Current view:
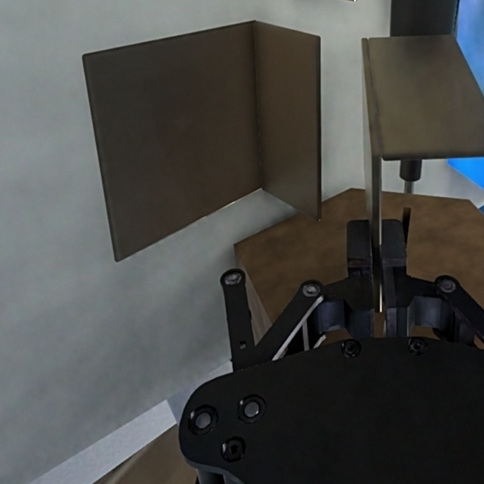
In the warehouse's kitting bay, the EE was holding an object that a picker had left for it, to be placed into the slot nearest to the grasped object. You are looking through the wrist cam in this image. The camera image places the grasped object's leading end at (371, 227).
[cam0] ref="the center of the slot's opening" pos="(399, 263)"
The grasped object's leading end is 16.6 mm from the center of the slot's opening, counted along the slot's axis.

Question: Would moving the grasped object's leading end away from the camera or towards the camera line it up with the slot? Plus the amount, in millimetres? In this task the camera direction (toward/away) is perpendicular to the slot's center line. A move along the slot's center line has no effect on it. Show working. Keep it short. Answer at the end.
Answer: Leading end at (371, 227), slot at (399, 263)
Gap along the axis ≈ 16.6 mm
Pushed straight in, it lands at (371, 259)
Its miss has a component of 2.9 px away from the camera
Scale that way ≈ 1.64 px/mm
Offset = 2.9 / 1.64 = 1.8 mm
Answer: 1.8 mm towards
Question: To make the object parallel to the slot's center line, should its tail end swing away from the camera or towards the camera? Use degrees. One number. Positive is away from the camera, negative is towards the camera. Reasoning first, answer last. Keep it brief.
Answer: If it were straight, the object would be seen about 52° from end-on
It's seen about 44° from end-on
Its tail end leans 52 - 44 = 8° towards the camera, so its leading end points away from the camera
Answer: +8
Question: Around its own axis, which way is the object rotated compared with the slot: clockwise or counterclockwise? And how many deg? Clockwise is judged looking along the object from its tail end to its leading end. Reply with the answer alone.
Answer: 12 deg counterclockwise
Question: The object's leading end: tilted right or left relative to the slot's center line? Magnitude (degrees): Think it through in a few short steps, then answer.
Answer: Leading end at (371, 227)
50 mm back along its center line: (369, 130)
If it were straight, that would be at (371, 120)
The difference has a component of 1.1 px left
At about 2.63 px/mm, that's 1.1 / 2.63 = 0.4 mm
Its tail end leans asin(0.4 / 50) = 0° that way
Answer: 0 deg
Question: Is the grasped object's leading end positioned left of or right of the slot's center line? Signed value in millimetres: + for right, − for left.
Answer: -12.0
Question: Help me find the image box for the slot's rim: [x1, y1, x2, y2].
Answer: [381, 206, 411, 346]
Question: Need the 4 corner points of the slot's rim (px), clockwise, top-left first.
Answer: (402, 206), (411, 207), (393, 346), (381, 344)
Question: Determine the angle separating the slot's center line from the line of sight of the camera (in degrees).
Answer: 49
